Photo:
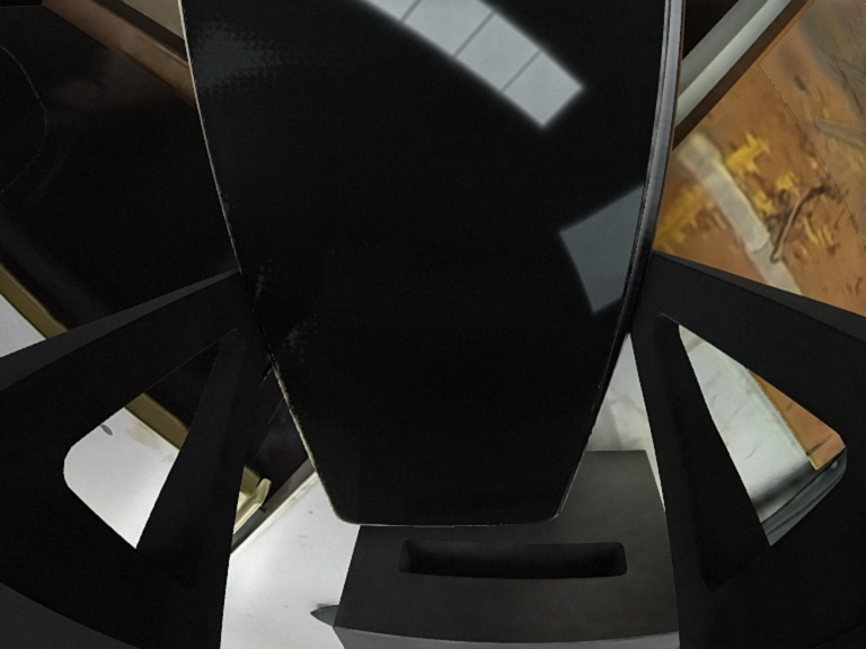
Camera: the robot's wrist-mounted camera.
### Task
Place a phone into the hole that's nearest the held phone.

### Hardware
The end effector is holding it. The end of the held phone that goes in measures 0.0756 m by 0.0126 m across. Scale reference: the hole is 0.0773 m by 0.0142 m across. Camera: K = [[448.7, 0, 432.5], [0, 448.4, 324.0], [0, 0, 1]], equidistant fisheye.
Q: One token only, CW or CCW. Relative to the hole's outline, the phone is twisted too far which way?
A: CCW
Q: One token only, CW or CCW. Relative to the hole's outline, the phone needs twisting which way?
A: CW
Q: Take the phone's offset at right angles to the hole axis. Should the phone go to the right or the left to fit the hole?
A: It should go to the right.
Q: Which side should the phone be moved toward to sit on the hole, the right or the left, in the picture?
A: right
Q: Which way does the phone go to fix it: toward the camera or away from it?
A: Toward the camera, 13.1 mm.
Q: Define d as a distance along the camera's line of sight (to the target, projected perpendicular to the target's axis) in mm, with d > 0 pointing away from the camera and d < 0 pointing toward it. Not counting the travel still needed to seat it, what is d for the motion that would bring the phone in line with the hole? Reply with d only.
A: -13.1
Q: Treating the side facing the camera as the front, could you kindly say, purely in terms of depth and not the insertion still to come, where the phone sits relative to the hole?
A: Behind it
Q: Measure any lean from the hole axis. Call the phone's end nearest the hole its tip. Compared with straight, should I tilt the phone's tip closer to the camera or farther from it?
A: Closer to the camera.
